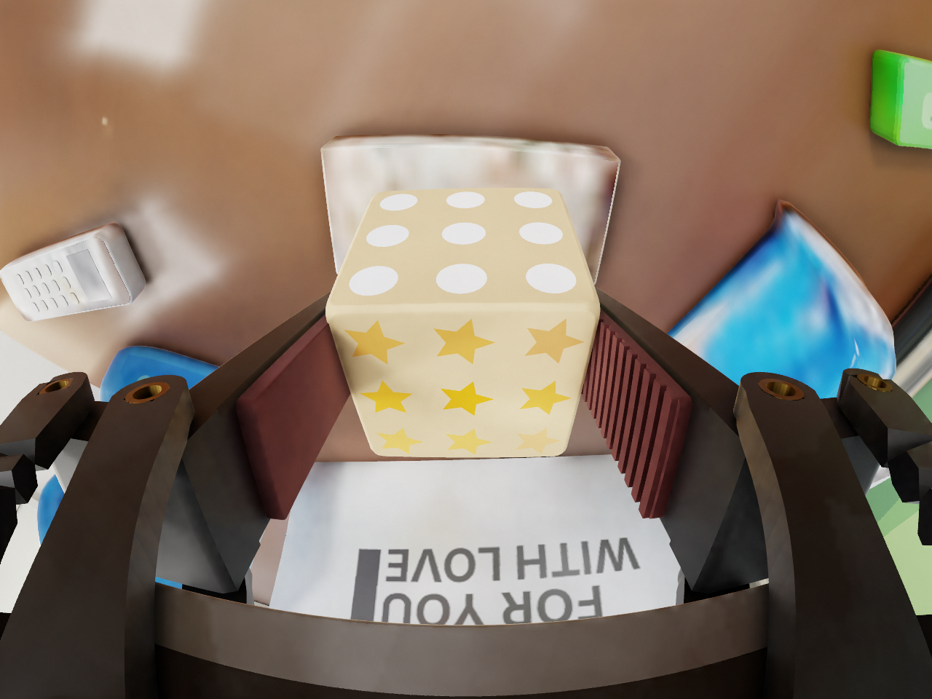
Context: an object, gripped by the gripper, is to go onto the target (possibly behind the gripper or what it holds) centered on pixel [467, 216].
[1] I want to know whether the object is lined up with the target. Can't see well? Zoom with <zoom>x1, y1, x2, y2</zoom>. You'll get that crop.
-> <zoom>220, 0, 760, 540</zoom>
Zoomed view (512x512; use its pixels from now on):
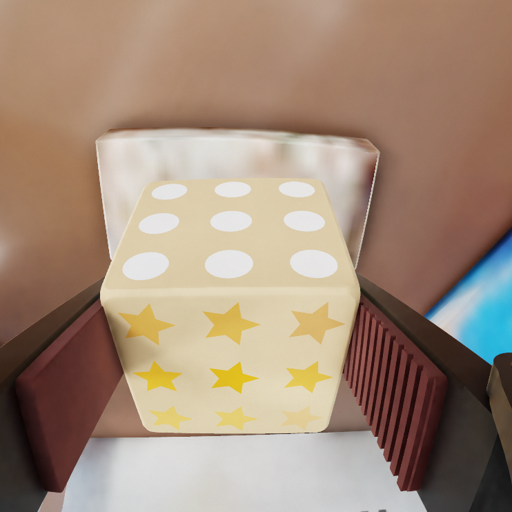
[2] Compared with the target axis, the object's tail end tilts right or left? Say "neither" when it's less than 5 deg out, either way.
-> neither
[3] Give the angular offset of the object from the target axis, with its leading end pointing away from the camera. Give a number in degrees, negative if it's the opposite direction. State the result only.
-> -4
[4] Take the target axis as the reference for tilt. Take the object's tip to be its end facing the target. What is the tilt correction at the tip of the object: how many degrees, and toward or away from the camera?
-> 4° away from the camera
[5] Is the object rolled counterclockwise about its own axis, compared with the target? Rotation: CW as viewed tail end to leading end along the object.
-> yes
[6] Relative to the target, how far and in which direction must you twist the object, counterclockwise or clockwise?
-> Twist it 3° clockwise.
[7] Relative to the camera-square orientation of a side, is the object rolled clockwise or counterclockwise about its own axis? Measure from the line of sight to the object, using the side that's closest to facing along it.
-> counterclockwise
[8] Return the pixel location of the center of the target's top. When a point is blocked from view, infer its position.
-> (235, 205)
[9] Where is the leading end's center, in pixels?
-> (235, 250)
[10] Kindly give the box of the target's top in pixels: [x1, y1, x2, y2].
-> [93, 139, 381, 271]
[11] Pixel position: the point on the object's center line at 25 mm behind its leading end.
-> (234, 296)
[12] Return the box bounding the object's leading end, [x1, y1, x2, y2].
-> [144, 177, 323, 310]
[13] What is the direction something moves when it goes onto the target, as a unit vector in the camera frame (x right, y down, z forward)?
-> [0.03, -0.65, 0.76]
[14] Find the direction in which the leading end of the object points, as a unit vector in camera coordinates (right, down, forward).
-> [0.02, -0.71, 0.71]
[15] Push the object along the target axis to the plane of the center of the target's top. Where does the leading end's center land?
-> (237, 206)
